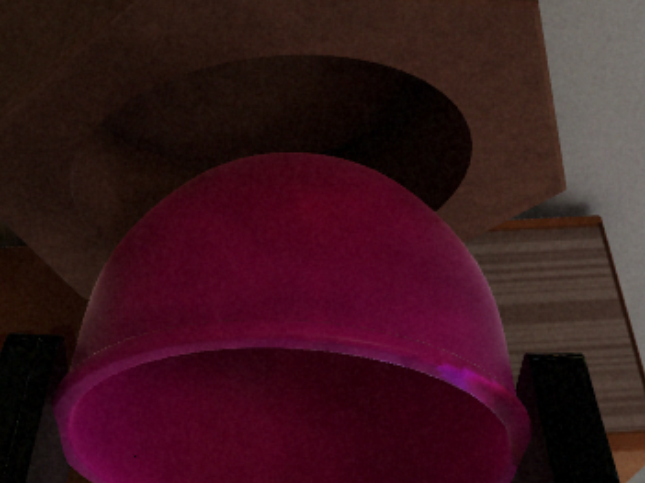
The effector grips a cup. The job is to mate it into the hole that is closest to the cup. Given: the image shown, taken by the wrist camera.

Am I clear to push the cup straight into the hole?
No. Swing the cup's rear end 8° right and 5° away from the camera, pivoting on its leading end. Shift the cup 2.7 mm left and 3.7 mm towards the camera. Then push it straight in.

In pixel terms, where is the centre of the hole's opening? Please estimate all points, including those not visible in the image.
[270, 180]

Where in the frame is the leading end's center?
[295, 222]

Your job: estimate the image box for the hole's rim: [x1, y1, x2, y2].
[70, 54, 471, 273]

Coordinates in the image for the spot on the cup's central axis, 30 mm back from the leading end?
[287, 419]

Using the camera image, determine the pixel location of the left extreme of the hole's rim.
[74, 204]

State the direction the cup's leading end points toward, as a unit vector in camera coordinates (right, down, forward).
[0.08, -0.82, 0.56]

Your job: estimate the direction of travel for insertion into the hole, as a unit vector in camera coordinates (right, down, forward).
[-0.07, -0.86, 0.50]

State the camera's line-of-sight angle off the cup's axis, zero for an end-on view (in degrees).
56°

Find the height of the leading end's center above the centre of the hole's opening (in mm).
5.2 mm

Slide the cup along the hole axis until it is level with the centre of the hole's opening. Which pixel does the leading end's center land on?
[291, 191]

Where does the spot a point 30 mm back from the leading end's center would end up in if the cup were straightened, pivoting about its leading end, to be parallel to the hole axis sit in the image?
[321, 426]
